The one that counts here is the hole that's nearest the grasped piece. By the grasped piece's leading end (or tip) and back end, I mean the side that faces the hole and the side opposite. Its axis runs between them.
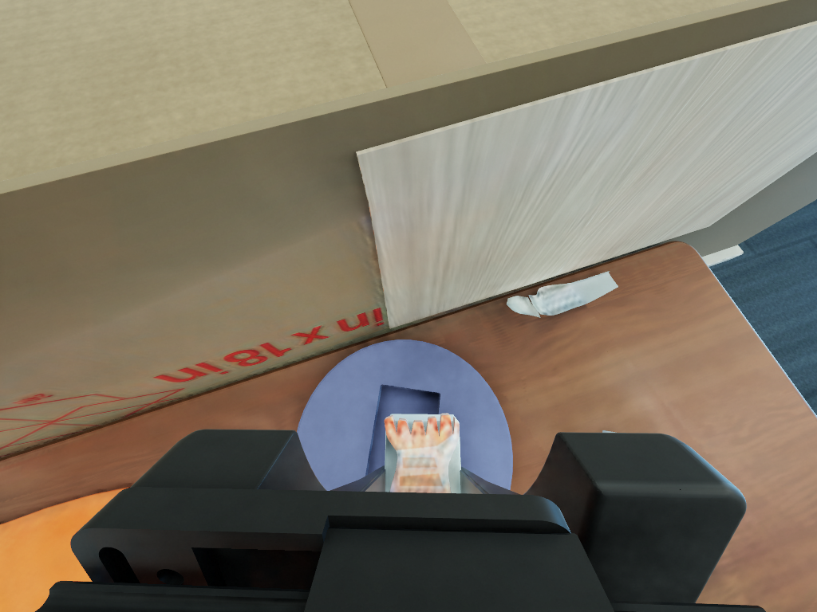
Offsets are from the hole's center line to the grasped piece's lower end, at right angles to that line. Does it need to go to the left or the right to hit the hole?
left

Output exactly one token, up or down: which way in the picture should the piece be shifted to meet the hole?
up

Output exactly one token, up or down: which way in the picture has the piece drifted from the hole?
down

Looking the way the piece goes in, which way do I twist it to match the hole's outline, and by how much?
Clockwise, 8°

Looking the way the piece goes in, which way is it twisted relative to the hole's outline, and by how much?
Counterclockwise, 8°

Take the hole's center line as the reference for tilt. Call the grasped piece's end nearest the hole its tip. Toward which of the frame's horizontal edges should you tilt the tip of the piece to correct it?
Toward the bottom edge

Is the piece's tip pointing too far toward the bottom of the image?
No

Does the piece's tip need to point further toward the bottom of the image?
Yes
